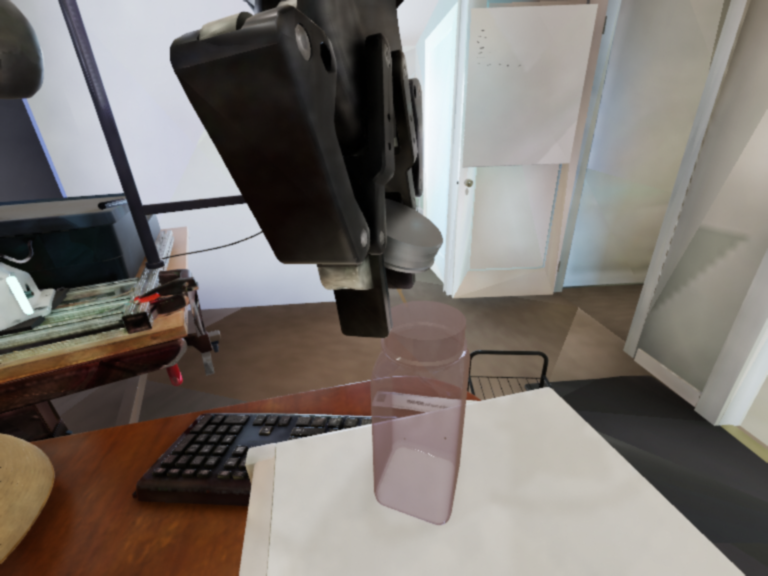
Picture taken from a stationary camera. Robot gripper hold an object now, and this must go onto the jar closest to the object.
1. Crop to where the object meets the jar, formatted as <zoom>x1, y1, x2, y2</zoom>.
<zoom>250, 110, 510, 370</zoom>
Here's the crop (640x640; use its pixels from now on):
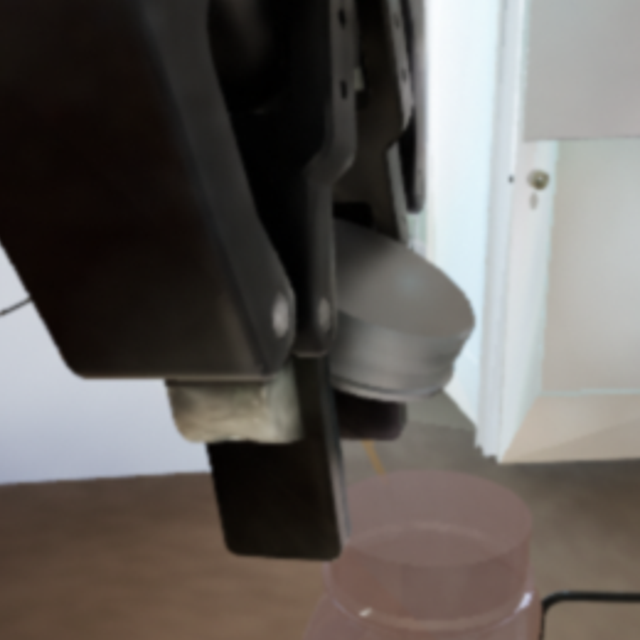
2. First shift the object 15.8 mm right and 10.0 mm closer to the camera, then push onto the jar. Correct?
Not yet. Tilt the object's tail end 23° left and 11° farther from the camera, pivoting on its lower end. Then make that move, and slide it straight on.
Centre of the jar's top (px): (428, 511)
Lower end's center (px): (341, 327)
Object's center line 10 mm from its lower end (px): (361, 279)
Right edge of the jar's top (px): (531, 511)
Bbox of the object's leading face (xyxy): [225, 263, 451, 401]
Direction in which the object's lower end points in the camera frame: [-0.35, 0.76, 0.55]
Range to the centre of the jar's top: 14.8 cm
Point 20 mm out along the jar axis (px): (430, 411)
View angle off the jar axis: 61°
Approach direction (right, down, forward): [0.04, 0.92, 0.39]
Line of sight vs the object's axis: 65°
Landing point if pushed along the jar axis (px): (346, 487)
